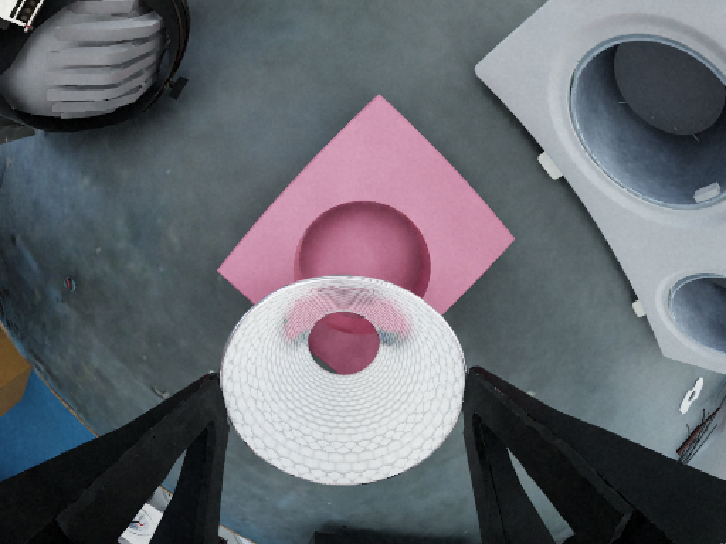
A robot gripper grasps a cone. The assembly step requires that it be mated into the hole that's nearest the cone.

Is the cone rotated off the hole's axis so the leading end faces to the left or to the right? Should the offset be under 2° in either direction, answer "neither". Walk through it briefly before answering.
Leading end at (343, 344)
30 mm back along its center line: (343, 382)
If it were straight, that would be at (344, 385)
The difference has a component of 0.7 px to the left
At about 3.2 px/mm, that's 0.7 / 3.2 = 0.2 mm
Its rear end leans asin(0.2 / 30) = 0° that way
=> neither

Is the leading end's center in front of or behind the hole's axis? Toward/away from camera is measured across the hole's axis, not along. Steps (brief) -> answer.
Leading end at (343, 344), hole at (362, 270)
Gap along the axis ≈ 5.8 mm
Pushed straight in, it lands at (343, 337)
Its miss has a component of 65.1 px away from the viewer
Scale that way ≈ 2.37 px/mm
Offset = 65.1 / 2.37 = 27.5 mm
=> Behind

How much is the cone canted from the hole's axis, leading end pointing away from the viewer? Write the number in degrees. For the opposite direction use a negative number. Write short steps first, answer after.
Leading end at (343, 344)
30 mm back along its center line: (343, 382)
If it were straight, that would be at (344, 385)
The difference has a component of 2.8 px toward the viewer
At about 2.66 px/mm, that's 2.8 / 2.66 = 1.1 mm
Its rear end leans asin(1.1 / 30) = 2° that way, so its leading end points away from the viewer
=> 2

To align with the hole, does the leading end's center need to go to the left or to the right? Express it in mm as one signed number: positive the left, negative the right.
-10.1

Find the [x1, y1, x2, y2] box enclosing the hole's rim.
[293, 200, 430, 334]

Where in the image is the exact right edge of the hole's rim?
(430, 264)

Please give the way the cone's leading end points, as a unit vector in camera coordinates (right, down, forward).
[-0.05, -0.20, 0.98]
